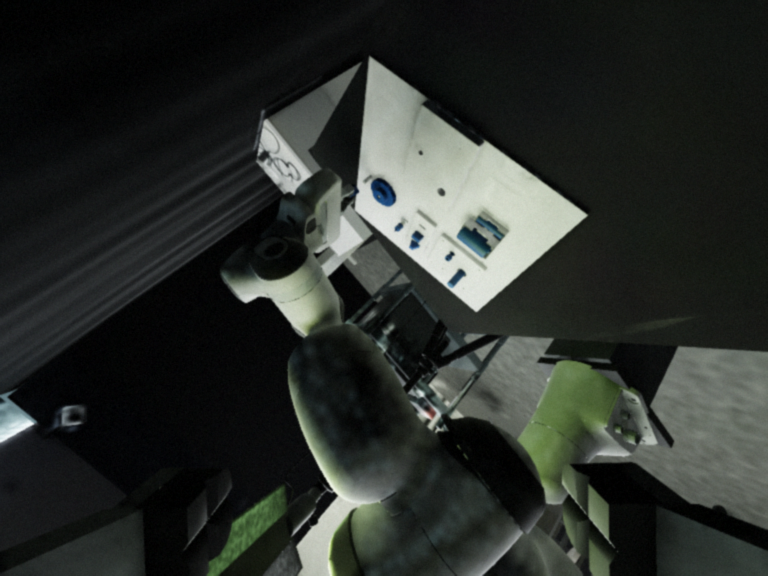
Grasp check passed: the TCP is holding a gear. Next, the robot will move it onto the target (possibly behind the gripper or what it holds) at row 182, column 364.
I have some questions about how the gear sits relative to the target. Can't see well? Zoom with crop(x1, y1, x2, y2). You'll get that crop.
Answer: crop(310, 130, 410, 230)
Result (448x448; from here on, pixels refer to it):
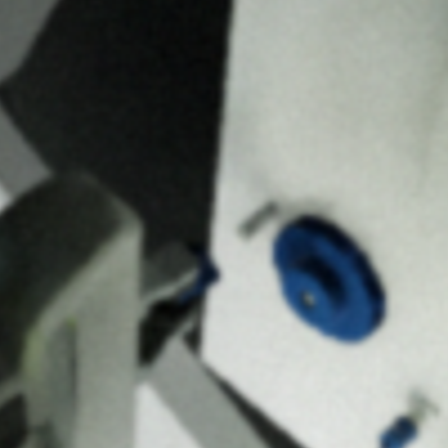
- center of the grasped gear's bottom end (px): (203, 262)
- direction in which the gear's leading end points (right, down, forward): [0.65, -0.66, 0.37]
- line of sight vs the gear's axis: 61°
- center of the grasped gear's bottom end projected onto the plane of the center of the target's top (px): (232, 239)
